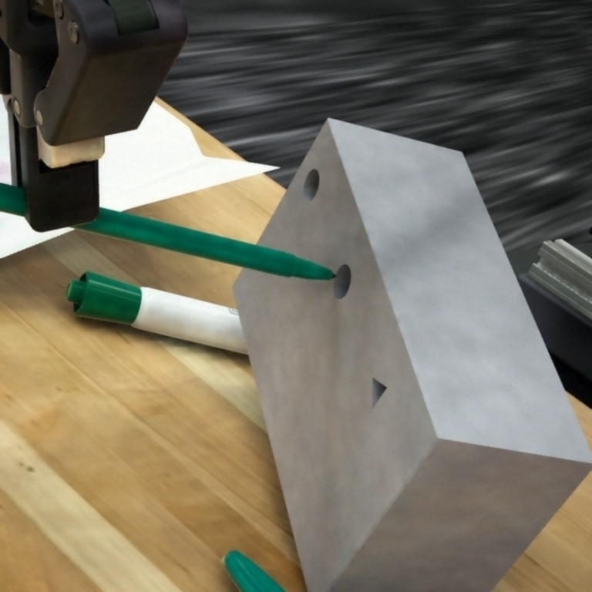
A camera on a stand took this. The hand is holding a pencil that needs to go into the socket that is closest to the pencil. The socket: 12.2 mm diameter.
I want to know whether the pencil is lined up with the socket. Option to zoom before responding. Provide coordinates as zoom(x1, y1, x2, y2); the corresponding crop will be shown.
zoom(240, 210, 370, 340)
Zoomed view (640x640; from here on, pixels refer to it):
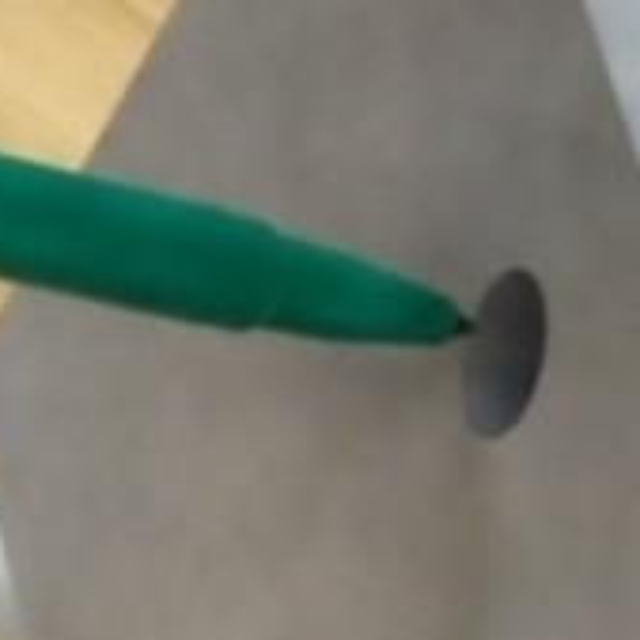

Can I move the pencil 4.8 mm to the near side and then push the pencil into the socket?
Not yet. Tilt the pencil's rear end 14° to the far side, pivoting on its leading end. Then make that move, and guide it straight in.
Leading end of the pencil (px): [475, 329]
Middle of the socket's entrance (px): [503, 354]
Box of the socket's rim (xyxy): [461, 268, 546, 440]
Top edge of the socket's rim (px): [521, 268]
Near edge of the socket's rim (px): [543, 362]
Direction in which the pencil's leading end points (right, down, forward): [0.75, 0.17, 0.64]

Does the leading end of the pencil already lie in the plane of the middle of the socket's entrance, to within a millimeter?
Yes
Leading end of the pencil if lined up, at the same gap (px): [501, 354]
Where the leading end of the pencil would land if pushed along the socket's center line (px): [477, 330]
